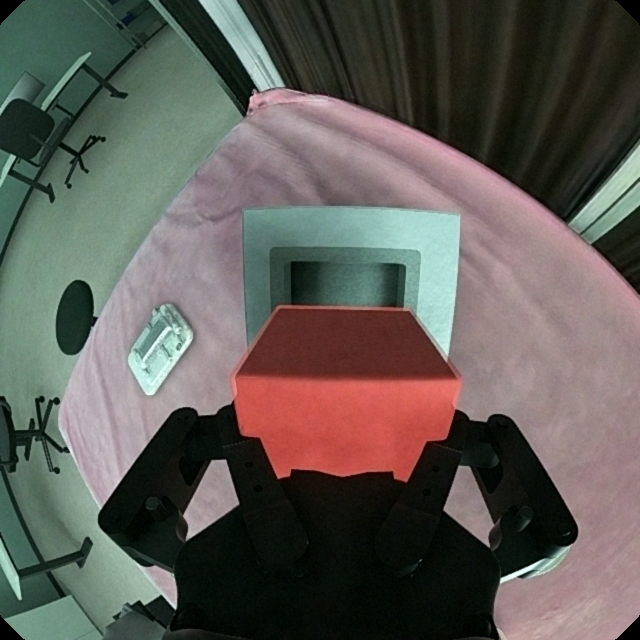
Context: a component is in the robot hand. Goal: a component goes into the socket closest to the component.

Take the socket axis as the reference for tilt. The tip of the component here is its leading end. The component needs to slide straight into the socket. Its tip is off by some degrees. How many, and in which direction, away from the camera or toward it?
4.2 degrees, toward the camera.
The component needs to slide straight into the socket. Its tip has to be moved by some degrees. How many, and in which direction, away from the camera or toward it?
4.2 degrees, away from the camera.
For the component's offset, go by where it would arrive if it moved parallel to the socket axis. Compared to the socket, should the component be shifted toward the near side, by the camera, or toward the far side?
Toward the near side, 19 mm.
